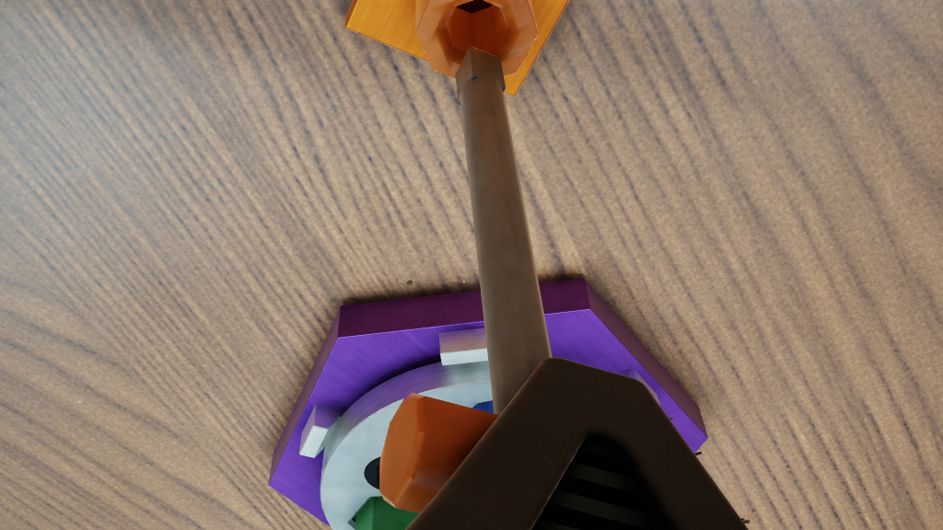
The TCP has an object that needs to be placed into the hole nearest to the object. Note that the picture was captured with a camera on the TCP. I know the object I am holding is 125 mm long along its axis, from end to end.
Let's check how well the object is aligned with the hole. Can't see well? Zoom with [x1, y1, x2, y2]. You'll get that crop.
[410, 0, 570, 160]
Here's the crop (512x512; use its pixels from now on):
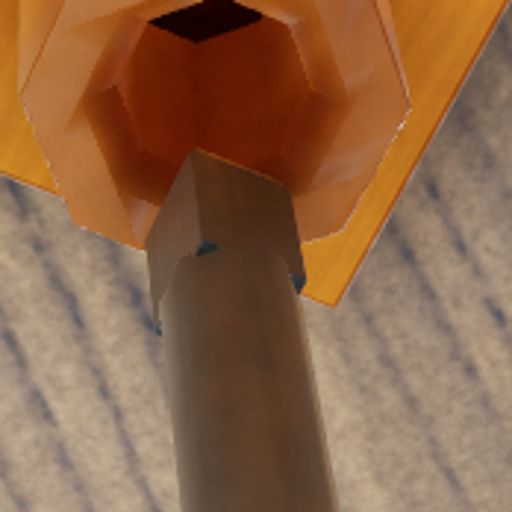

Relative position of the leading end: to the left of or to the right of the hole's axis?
Left

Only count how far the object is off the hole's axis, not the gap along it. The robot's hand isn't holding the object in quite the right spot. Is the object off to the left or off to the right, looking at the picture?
It's off to the left.

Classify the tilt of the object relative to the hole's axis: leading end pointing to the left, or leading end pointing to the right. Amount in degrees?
1° left

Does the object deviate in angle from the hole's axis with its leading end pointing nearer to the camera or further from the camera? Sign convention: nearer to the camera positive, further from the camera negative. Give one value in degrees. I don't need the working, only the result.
0

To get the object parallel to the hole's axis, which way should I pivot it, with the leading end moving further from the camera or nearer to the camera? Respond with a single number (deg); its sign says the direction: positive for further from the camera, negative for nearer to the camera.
0

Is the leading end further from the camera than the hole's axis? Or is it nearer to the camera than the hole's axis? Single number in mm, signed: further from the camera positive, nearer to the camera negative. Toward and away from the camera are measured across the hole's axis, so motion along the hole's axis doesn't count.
5.6

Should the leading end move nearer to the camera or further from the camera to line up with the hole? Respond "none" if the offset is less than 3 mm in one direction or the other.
Nearer

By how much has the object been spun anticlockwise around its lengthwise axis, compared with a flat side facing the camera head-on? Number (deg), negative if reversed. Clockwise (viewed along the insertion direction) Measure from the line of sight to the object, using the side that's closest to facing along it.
-32
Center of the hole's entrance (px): (215, 103)
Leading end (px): (214, 196)
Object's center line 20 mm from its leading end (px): (235, 338)
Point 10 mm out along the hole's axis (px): (222, 168)
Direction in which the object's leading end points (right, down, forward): [-0.06, -0.64, 0.77]
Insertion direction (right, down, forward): [-0.04, -0.63, 0.77]
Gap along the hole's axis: 3.2 mm
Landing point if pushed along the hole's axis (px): (212, 176)
